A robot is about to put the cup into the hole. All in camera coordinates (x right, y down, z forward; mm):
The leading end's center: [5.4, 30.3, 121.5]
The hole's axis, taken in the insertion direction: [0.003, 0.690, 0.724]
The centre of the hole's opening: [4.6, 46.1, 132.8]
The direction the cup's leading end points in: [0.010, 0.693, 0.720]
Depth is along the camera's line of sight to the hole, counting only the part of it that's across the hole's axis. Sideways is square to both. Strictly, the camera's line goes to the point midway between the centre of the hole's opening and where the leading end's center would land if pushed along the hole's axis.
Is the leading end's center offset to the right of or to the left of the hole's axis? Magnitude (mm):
0 mm
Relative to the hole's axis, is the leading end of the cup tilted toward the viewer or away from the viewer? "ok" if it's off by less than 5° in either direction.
ok
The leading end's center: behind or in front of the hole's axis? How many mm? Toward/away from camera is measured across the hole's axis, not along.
Behind, 4 mm
